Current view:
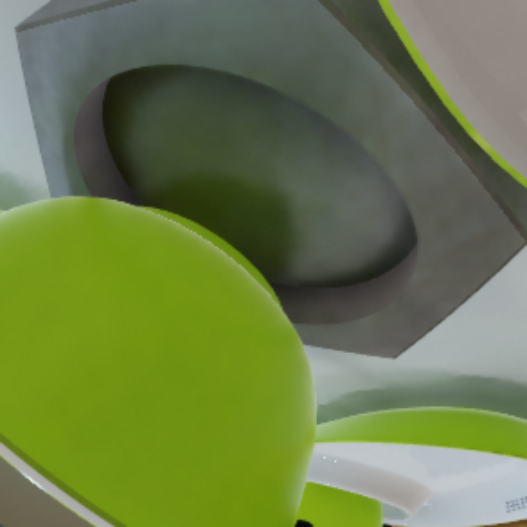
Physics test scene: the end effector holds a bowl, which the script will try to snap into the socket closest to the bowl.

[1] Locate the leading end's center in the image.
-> [186, 290]

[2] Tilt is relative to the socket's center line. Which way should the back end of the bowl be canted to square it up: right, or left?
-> It should be canted right.

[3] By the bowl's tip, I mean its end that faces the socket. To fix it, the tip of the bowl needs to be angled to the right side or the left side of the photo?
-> It needs to be angled to the left side.

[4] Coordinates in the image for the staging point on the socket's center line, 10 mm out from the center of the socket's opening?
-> [210, 256]

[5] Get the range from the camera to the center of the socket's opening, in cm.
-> 11.7 cm

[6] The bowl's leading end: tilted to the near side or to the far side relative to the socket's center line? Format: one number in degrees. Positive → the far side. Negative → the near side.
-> +6

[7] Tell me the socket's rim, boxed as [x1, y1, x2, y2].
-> [74, 65, 417, 324]

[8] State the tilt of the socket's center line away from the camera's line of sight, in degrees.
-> 58°

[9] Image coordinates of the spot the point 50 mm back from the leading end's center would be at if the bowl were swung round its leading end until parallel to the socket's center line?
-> [93, 444]

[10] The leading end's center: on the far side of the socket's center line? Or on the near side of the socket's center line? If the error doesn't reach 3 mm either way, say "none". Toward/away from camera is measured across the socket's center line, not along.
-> far side

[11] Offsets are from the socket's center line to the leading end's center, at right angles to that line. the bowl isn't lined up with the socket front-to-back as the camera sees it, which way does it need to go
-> forward, toward the camera

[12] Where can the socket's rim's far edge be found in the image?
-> [191, 289]

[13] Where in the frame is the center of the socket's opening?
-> [228, 224]

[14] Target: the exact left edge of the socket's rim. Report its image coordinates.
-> [73, 134]
